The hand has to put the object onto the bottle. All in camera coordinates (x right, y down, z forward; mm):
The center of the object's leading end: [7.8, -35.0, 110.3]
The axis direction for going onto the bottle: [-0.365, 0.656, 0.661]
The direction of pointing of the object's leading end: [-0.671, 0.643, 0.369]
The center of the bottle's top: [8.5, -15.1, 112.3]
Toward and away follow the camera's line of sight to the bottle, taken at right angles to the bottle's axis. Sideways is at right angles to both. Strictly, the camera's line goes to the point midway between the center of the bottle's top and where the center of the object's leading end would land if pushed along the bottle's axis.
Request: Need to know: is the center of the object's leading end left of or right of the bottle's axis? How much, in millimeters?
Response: 10 mm left

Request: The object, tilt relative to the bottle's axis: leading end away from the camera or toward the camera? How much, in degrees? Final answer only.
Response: 18° toward

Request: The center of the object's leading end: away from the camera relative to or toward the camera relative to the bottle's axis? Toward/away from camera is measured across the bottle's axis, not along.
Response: away

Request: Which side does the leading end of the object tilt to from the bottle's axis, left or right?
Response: left
